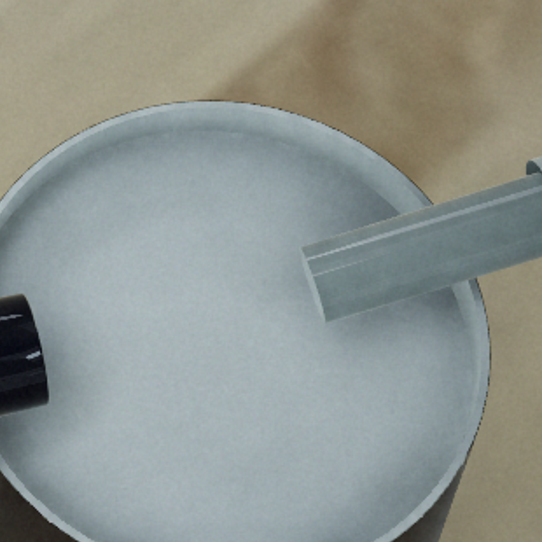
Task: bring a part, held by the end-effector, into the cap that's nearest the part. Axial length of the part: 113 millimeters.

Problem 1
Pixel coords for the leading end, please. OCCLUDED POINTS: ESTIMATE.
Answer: (312, 285)
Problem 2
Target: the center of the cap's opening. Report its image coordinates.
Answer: (36, 348)
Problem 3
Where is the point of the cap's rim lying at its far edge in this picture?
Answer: (31, 349)
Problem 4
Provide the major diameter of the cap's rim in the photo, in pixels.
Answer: 94 px
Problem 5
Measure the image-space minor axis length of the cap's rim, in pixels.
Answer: 9 px
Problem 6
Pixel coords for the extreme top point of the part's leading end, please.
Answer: (299, 246)
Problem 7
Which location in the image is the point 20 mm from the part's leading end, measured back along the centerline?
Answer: (488, 230)
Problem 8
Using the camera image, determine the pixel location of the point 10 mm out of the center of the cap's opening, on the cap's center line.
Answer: (123, 329)
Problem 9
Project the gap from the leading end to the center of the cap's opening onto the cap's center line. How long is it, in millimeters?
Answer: 31.4 mm
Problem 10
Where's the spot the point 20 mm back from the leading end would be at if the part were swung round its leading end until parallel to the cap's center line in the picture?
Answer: (484, 247)
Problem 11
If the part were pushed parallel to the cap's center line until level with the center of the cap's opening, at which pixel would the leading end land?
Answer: (37, 345)
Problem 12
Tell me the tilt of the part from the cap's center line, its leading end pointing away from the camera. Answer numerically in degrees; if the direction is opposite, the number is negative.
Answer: 10.5
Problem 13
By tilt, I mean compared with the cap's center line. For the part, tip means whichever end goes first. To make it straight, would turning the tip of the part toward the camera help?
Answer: Yes
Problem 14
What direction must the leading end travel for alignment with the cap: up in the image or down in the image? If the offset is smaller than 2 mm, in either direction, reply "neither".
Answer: neither
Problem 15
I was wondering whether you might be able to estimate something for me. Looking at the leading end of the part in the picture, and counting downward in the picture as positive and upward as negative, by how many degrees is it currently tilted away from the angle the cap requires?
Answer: +4.9°
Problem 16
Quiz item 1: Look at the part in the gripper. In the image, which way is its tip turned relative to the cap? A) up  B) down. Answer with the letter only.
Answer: B
